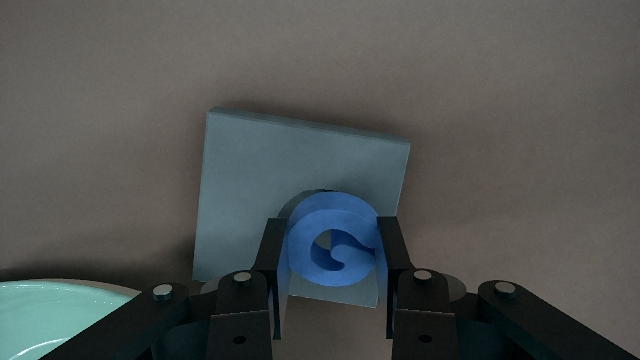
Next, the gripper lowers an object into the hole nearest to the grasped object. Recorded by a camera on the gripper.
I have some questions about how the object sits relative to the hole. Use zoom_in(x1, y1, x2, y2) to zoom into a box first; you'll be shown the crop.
zoom_in(230, 130, 430, 330)
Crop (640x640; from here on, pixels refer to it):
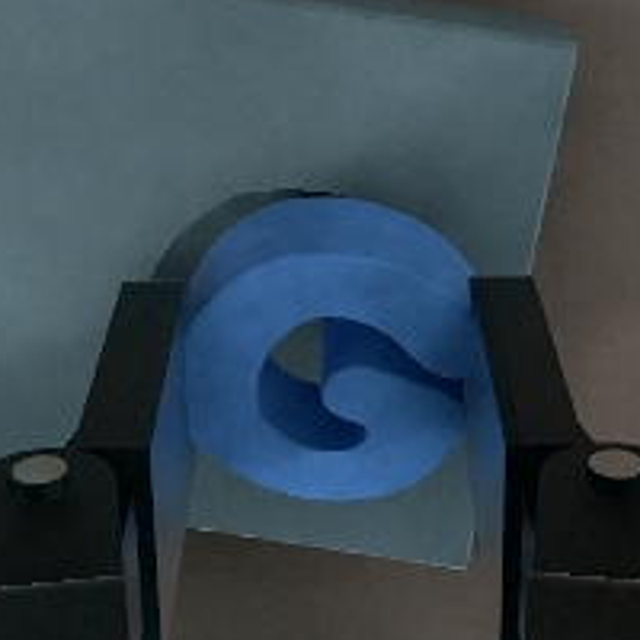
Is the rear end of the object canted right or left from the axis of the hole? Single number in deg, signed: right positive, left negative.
1
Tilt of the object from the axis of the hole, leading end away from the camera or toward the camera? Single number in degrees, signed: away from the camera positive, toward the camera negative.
-12
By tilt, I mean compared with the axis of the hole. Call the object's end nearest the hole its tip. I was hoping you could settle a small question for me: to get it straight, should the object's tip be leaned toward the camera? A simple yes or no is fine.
No
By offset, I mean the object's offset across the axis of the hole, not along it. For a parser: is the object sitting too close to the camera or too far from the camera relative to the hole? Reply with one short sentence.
It is too close to the camera.
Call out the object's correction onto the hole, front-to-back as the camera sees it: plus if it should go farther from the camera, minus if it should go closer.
+4.6 mm
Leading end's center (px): x=328, y=314
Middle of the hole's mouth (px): x=293, y=328
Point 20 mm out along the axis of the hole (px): x=288, y=403
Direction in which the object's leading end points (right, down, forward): [0.02, -0.47, 0.88]
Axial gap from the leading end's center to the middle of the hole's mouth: 6.9 mm
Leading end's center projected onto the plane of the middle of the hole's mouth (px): x=328, y=291
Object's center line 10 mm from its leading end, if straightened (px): x=327, y=351
